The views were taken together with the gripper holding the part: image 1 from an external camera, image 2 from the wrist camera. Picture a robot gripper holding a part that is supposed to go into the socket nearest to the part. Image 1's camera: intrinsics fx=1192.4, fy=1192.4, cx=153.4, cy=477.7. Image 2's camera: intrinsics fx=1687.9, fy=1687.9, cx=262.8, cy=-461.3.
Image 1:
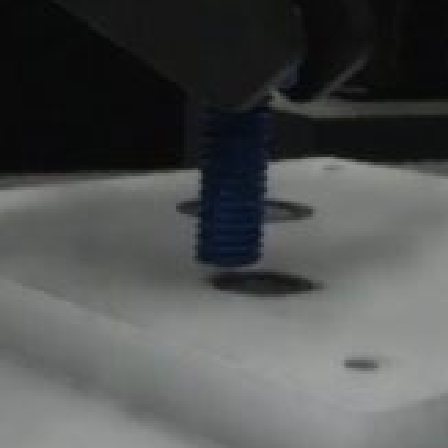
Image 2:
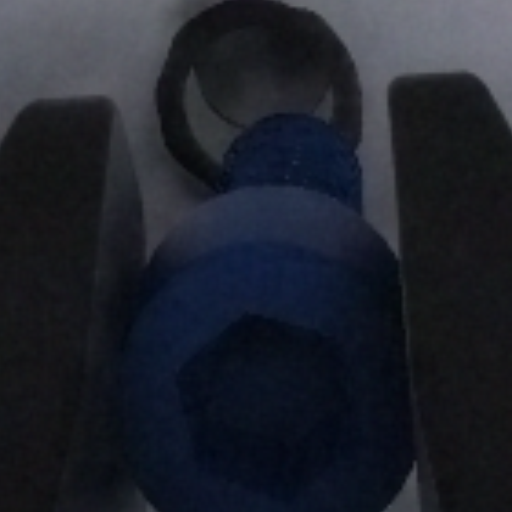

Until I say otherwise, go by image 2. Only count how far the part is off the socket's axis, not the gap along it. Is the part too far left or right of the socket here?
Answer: right

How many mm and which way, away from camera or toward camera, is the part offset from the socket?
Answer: 3.6 mm away from the camera.

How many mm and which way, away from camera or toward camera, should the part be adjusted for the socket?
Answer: 3.6 mm toward the camera.
